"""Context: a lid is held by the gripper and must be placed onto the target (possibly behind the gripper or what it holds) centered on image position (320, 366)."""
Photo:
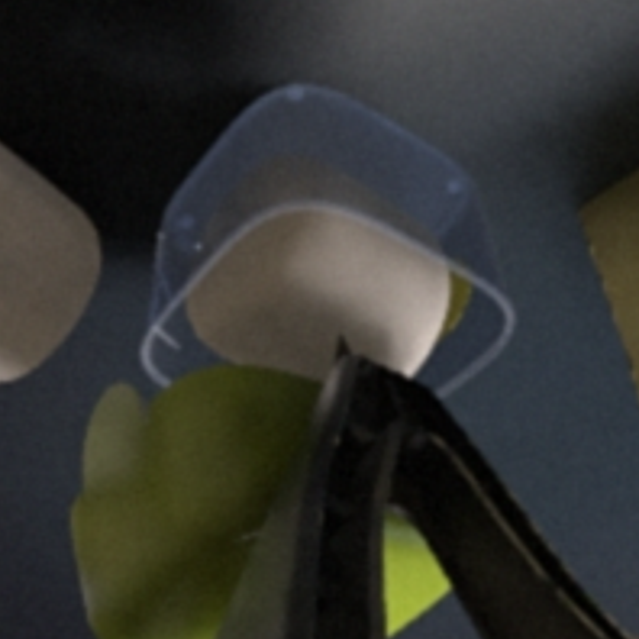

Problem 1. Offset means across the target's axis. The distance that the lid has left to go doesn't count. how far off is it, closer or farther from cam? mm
farther, 5.6 mm
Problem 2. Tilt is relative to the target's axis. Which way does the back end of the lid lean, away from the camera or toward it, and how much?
Toward the camera, 3 degrees.
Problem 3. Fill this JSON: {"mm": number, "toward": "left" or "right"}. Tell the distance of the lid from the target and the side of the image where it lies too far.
{"mm": 11.0, "toward": "left"}
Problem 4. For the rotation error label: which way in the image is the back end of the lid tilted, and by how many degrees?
Right, 12°
